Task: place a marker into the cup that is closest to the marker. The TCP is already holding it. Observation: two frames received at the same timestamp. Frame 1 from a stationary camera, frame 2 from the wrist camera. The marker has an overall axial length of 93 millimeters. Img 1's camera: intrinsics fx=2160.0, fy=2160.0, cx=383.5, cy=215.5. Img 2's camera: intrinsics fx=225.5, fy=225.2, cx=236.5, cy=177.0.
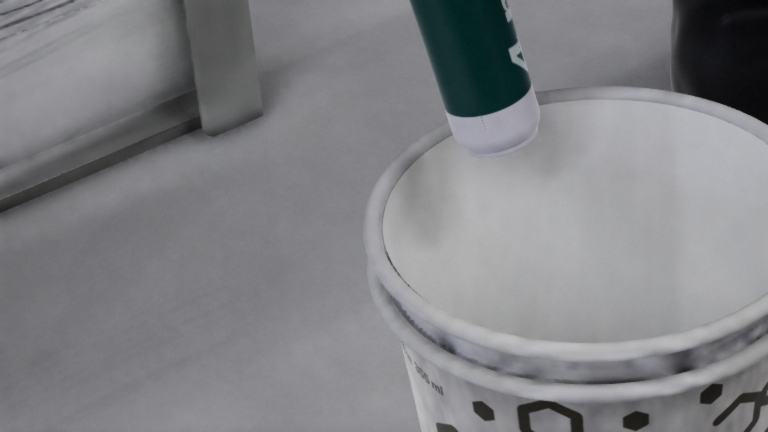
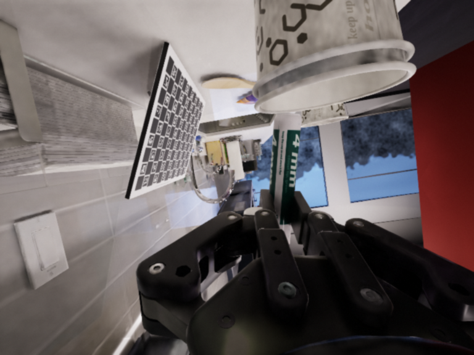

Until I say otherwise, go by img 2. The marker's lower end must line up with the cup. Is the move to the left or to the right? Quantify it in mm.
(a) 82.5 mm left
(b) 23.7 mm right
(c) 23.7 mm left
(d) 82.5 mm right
b

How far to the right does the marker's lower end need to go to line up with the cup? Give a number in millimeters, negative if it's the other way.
23.7

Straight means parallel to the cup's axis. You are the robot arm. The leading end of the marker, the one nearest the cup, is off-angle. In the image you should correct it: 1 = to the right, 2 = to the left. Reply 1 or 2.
2

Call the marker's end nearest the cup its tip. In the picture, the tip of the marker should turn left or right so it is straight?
left

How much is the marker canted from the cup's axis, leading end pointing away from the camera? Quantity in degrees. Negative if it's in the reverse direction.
-3.9
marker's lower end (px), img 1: [501, 138]
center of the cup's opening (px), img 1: [592, 207]
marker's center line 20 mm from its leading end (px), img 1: [473, 50]
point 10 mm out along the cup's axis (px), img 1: [591, 164]
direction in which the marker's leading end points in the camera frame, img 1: [0.29, 0.83, 0.47]
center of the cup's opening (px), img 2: [325, 96]
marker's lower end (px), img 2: [288, 113]
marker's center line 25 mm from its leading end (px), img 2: [284, 151]
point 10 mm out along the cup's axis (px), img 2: [327, 112]
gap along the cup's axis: 6.0 mm
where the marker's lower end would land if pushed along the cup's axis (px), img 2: [286, 104]
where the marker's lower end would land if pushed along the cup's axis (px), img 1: [502, 163]

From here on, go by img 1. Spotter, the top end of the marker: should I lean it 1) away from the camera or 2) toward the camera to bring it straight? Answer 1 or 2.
2

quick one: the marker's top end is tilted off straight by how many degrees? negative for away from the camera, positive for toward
-4.8°
